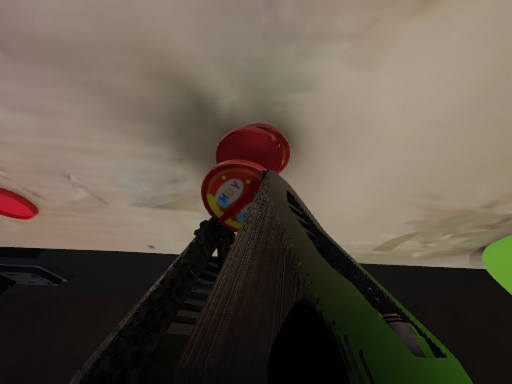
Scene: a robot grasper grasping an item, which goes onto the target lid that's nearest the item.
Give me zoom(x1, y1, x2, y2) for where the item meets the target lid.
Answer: zoom(160, 70, 320, 230)
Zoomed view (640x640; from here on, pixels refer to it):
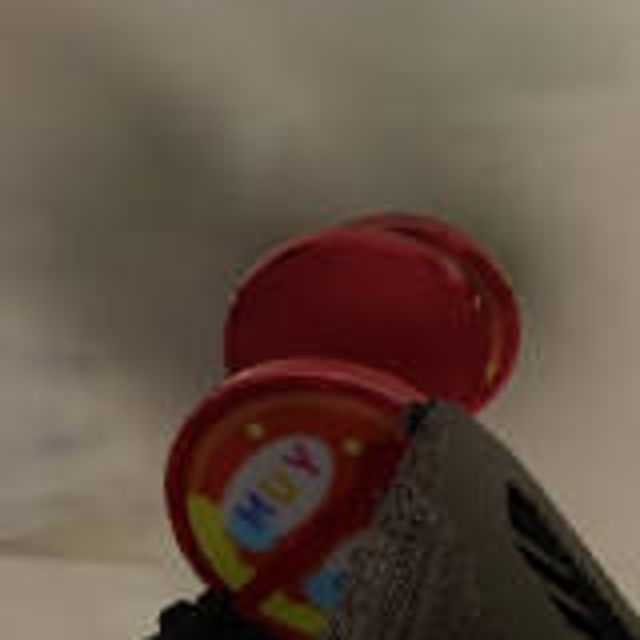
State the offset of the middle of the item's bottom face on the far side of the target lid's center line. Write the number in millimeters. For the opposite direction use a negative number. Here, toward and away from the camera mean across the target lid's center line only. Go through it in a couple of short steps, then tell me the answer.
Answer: Leading end at (331, 517), target lid at (356, 365)
Gap along the axis ≈ 37.4 mm
Pushed straight on, it lands at (345, 374)
Its miss has a component of 10.4 px away from the camera
Scale that way ≈ 4.43 px/mm
Offset = 10.4 / 4.43 = 2.3 mm
Answer: 2.3
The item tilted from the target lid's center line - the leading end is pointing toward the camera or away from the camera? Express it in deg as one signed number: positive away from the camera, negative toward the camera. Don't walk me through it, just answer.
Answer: 11
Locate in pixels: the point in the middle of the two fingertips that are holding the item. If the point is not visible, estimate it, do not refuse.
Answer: (342, 527)
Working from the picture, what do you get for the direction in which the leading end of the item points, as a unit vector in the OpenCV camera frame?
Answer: [0.21, -0.51, 0.83]
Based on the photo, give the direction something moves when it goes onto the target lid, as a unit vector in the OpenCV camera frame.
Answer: [0.01, -0.70, 0.72]
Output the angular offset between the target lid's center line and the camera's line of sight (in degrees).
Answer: 34 deg
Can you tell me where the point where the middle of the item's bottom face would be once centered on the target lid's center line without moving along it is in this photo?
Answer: (345, 507)
